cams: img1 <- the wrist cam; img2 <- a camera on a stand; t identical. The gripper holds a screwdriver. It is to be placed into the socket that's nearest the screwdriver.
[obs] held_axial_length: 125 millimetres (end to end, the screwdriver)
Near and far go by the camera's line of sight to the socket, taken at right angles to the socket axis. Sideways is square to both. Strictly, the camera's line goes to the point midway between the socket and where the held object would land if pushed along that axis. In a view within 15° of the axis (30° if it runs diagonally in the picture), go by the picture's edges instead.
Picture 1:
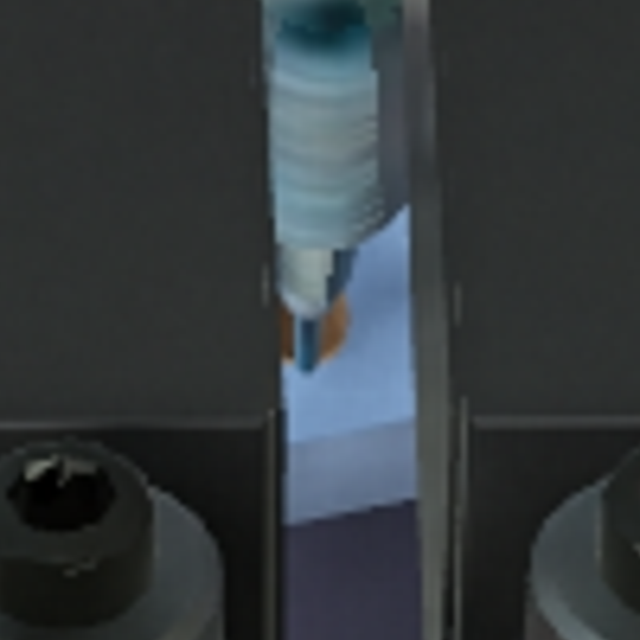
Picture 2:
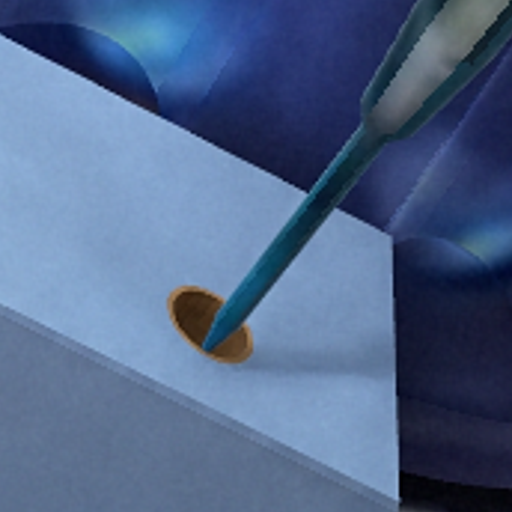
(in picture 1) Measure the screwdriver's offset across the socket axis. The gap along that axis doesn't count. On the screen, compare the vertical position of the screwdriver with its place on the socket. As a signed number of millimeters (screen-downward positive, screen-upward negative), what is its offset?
+3.7 mm
